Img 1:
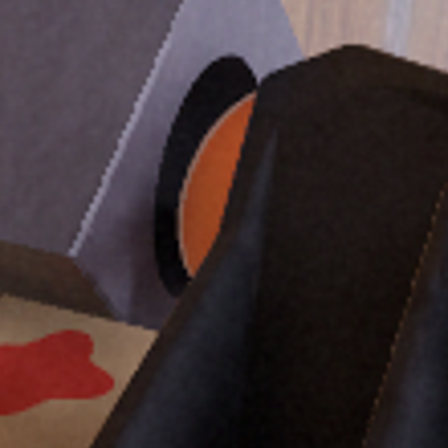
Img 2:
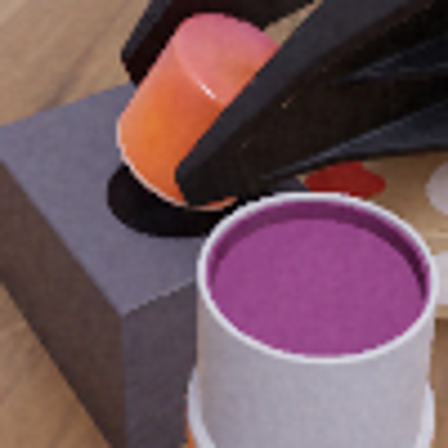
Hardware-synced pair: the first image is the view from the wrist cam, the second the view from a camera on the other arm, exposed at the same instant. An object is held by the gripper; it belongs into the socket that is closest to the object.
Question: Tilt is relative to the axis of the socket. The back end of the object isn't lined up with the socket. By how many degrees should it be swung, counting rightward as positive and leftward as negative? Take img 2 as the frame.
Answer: -27°

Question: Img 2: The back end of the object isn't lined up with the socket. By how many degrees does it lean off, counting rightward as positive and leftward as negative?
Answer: +27°

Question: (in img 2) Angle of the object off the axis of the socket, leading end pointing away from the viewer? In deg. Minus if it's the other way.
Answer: +10

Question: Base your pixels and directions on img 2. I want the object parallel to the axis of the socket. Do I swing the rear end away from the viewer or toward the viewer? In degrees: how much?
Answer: away, 10 deg

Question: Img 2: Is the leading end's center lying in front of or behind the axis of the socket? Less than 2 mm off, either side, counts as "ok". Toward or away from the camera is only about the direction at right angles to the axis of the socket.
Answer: ok
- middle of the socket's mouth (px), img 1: [212, 177]
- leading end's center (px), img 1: [276, 198]
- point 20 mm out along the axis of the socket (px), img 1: [374, 211]
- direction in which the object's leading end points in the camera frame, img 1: [-0.64, -0.17, 0.75]
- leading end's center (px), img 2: [181, 152]
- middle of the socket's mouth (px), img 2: [180, 189]
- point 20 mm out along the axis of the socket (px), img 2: [178, 103]
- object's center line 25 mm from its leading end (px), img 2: [243, 64]
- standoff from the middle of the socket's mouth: 8.3 mm
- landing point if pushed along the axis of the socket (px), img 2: [182, 186]
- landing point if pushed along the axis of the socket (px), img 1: [210, 185]
